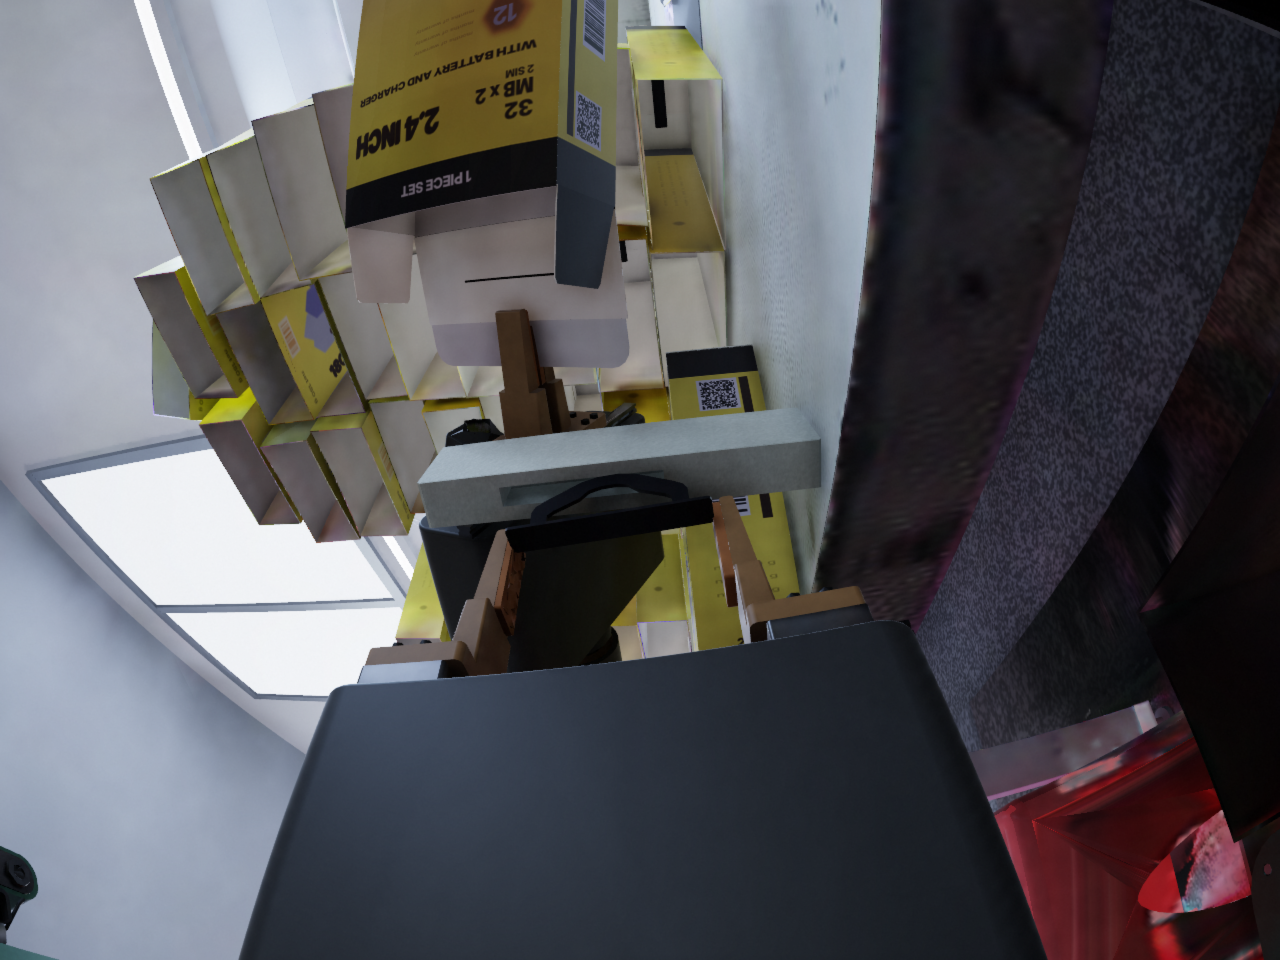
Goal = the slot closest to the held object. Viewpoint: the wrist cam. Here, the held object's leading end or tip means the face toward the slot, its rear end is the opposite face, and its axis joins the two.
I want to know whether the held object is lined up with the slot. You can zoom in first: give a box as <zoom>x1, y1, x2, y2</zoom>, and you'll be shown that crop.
<zoom>420, 360, 770, 710</zoom>
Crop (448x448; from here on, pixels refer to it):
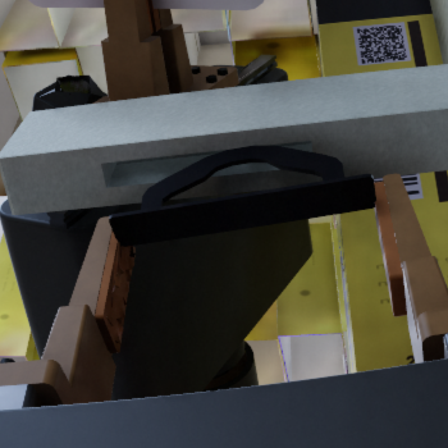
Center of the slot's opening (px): [206, 164]
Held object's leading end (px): [241, 149]
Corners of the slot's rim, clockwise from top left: [100, 163], [311, 140], [314, 165], [106, 187]
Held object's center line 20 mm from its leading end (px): [241, 200]
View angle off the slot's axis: 25°
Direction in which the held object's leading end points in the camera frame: [-0.04, -0.61, 0.79]
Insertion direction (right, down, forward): [0.00, -0.41, 0.91]
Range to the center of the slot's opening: 21.7 cm
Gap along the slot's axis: 1 mm
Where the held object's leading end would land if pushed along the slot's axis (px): [241, 147]
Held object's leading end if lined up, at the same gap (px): [206, 166]
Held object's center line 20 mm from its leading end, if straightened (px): [237, 184]
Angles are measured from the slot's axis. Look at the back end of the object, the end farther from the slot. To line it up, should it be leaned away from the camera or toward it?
Toward it
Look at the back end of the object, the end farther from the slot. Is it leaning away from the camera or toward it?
Away
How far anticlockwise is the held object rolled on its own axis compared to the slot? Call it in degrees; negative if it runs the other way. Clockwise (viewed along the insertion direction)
3
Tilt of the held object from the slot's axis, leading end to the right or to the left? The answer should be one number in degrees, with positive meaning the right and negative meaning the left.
-4
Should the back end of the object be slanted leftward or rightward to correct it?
It should be slanted leftward.
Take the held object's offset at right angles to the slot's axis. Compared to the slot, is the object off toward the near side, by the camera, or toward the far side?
Toward the near side, 6 mm.
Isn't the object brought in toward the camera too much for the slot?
Yes
